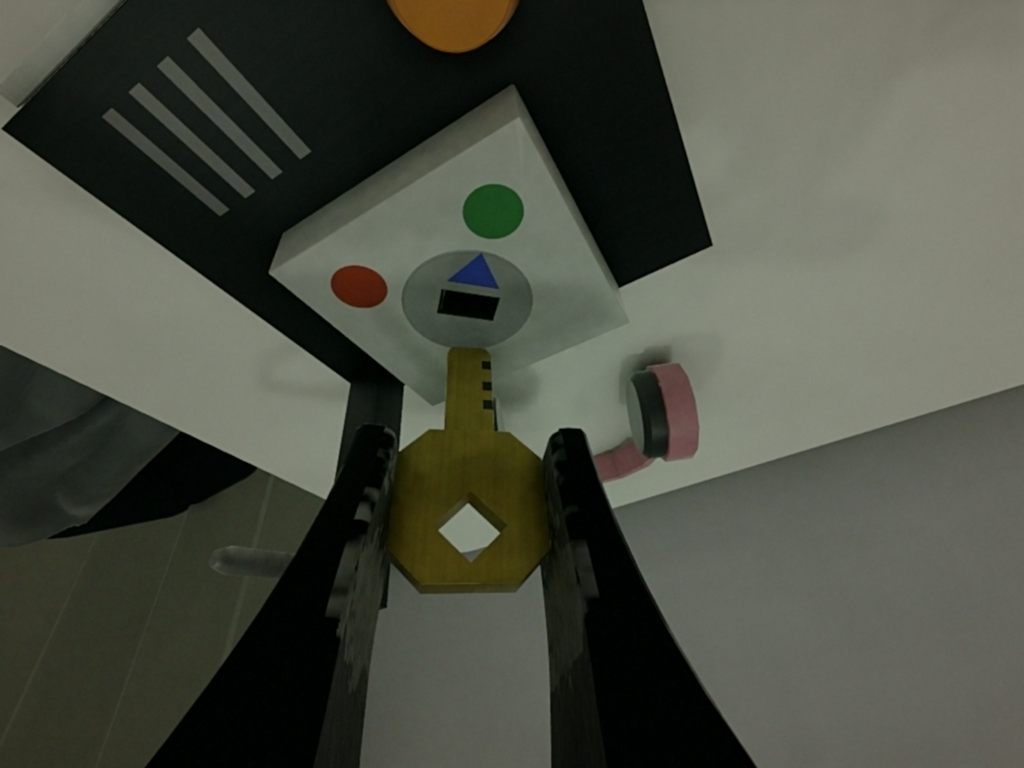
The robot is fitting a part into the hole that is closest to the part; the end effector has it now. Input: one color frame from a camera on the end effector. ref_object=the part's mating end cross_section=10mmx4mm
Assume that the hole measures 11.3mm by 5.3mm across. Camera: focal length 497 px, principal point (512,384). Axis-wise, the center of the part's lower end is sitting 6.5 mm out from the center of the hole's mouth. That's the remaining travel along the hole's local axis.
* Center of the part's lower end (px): (468,349)
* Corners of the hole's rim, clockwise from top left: (443,291), (496,299), (490,318), (439,311)
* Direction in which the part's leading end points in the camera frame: [-0.06, -0.77, 0.63]
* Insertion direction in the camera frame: [-0.08, -0.77, 0.63]
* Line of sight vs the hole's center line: 42°
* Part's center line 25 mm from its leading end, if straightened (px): (470,440)

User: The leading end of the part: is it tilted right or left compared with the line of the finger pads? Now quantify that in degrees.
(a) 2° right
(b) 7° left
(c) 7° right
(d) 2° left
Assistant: d

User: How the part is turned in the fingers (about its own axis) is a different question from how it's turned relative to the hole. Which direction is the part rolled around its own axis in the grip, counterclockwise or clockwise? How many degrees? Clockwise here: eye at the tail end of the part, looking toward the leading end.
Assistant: 3° clockwise

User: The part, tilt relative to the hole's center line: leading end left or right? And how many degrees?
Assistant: 1° right

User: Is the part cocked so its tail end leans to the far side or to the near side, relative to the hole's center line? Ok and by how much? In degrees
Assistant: 0°

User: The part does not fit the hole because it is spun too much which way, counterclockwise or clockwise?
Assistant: counterclockwise

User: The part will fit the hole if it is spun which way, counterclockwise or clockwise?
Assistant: clockwise

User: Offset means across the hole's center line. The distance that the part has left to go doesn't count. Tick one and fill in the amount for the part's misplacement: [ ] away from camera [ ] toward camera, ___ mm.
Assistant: Away from camera, 8 mm
